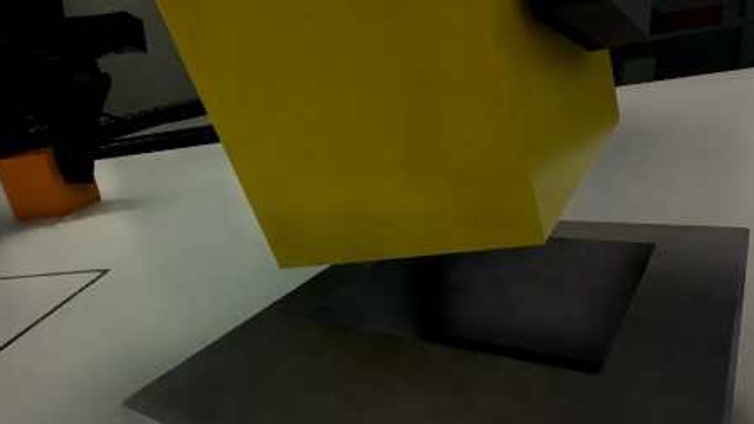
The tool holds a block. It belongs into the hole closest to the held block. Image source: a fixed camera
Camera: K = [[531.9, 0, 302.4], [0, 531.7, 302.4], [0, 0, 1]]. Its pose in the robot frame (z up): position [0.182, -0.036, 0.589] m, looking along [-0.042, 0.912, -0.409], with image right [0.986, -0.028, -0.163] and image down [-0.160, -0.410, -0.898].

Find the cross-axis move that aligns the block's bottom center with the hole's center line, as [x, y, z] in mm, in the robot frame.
[3.7, -3.8, 0.0]

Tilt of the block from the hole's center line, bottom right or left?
Right

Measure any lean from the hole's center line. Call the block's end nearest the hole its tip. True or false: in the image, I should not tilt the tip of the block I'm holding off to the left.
False

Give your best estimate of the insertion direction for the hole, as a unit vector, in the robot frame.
[0.00, 0.00, -1.00]

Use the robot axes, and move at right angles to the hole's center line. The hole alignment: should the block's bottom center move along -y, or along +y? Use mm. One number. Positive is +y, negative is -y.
-3.8

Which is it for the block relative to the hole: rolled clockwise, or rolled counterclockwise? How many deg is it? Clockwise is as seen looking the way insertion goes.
0°

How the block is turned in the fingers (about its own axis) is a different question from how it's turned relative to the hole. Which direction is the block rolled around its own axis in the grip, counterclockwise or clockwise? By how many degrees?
Counterclockwise, 1°

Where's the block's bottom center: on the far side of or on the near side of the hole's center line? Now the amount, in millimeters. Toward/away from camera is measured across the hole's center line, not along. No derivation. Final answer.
Far side, 2.6 mm

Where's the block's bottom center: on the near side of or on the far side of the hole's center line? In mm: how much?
Far side, 2.6 mm
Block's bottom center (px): (447,196)
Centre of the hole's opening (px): (482,279)
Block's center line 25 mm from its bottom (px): (395,27)
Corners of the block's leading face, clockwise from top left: (279,270), (397,170), (620,119), (544,245)
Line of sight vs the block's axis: 73°
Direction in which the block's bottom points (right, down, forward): [0.39, 0.84, 0.38]
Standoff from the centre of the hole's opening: 13.1 mm
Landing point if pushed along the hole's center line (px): (451,274)
